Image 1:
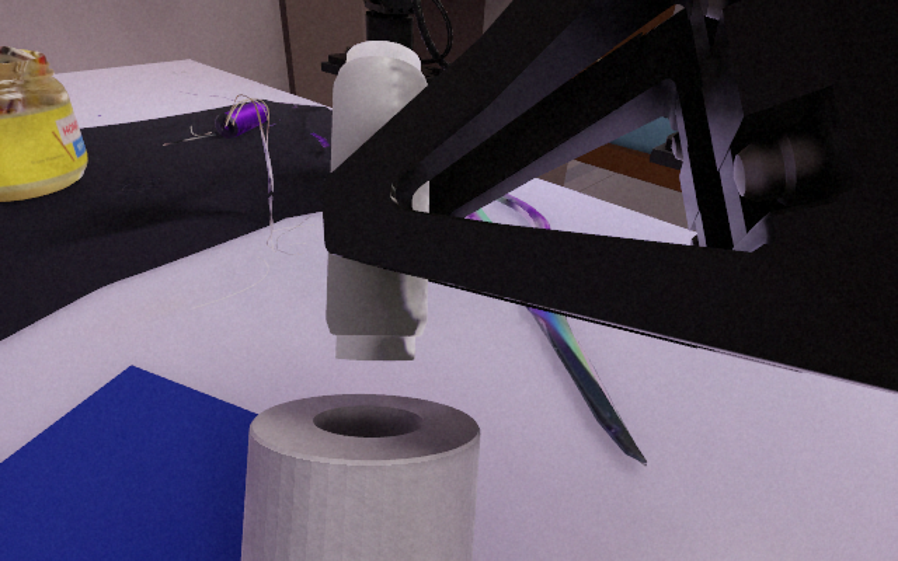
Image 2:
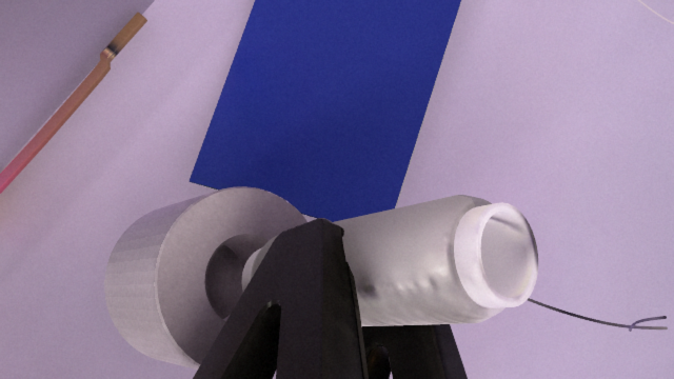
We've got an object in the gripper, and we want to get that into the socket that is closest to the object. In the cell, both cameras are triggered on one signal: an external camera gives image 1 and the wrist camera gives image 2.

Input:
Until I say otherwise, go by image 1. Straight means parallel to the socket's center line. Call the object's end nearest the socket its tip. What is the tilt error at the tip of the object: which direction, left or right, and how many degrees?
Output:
Right, 2°
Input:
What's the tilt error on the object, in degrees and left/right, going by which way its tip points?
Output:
2° right
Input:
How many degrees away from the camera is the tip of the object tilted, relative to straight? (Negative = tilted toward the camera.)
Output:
-6°
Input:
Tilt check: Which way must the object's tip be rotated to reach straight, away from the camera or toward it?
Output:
The tip must be rotated 6° away from the camera.
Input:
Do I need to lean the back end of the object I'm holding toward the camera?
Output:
Yes.
